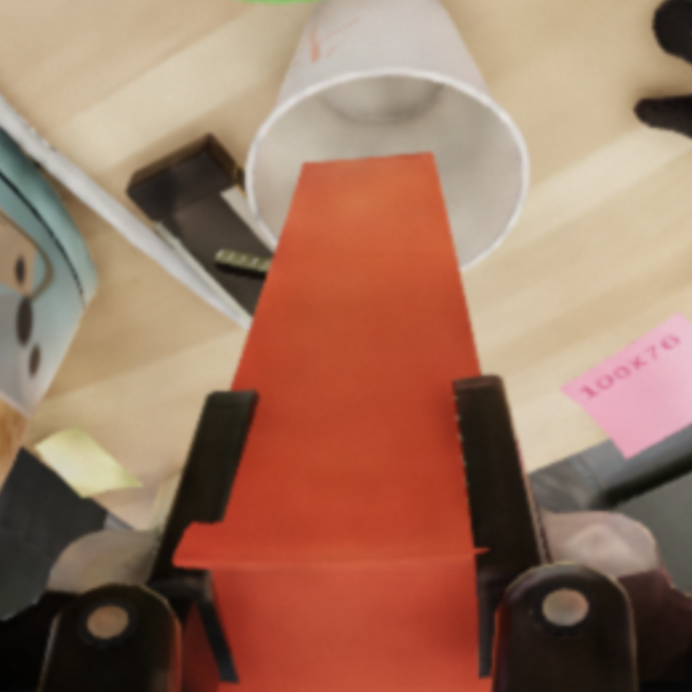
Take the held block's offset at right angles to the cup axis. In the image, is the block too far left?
Yes

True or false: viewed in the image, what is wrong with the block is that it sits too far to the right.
False

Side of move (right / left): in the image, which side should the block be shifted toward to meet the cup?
Right

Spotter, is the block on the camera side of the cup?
No

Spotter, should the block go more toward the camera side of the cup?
Yes

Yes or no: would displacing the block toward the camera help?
Yes

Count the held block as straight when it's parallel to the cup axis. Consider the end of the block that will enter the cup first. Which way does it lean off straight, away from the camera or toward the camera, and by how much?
Away from the camera, 18°

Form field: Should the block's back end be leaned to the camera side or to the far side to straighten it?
The back end should be leaned 18° to the far side.
